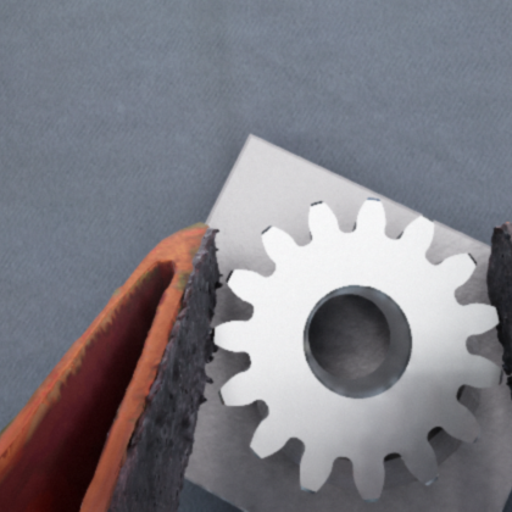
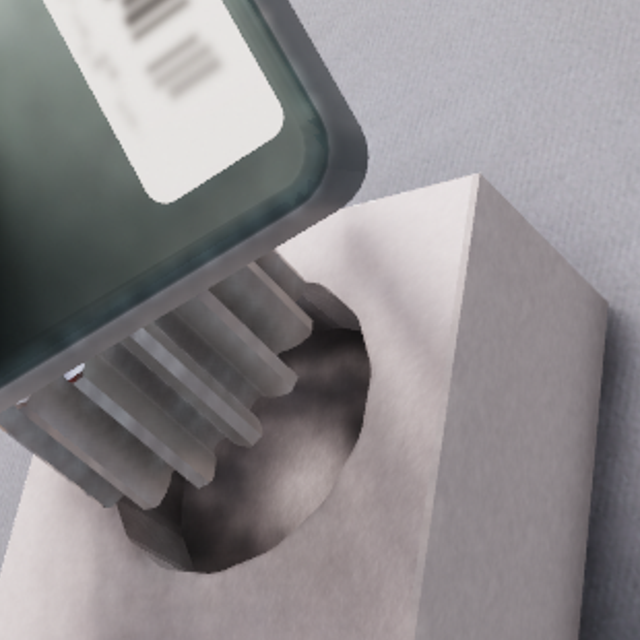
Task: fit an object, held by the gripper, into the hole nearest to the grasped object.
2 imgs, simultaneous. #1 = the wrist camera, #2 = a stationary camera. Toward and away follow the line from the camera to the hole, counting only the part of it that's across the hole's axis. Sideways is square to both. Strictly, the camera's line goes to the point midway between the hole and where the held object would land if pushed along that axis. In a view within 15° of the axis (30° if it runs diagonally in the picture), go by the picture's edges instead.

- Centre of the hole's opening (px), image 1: [365, 368]
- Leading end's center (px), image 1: [349, 335]
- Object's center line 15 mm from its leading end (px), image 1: [353, 338]
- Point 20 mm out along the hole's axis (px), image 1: [367, 392]
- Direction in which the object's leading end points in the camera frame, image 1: [0.01, 0.25, 0.97]
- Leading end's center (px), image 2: [184, 376]
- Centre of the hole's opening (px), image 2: [233, 420]
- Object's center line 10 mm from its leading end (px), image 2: [138, 336]
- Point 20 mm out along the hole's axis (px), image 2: [135, 354]
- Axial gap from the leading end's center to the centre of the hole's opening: 0.54 cm
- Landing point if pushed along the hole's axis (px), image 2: [208, 393]
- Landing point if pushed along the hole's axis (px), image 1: [349, 332]
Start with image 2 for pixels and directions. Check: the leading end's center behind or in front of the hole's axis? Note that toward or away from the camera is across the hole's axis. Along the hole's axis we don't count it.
Behind
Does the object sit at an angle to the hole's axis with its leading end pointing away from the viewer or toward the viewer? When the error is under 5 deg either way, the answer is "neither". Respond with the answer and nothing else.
neither
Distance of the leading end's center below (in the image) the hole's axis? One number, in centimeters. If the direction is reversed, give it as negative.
-0.11
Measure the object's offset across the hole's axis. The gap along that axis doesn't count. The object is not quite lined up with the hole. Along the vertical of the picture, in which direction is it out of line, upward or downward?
Upward
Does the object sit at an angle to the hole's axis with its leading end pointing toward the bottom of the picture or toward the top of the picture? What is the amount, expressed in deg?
6 deg down
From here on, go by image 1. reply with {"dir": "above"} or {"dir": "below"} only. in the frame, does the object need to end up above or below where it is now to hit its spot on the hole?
{"dir": "below"}
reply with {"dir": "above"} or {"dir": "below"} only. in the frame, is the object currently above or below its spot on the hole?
{"dir": "above"}
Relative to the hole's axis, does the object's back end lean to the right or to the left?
Right
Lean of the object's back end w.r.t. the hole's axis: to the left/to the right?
Right
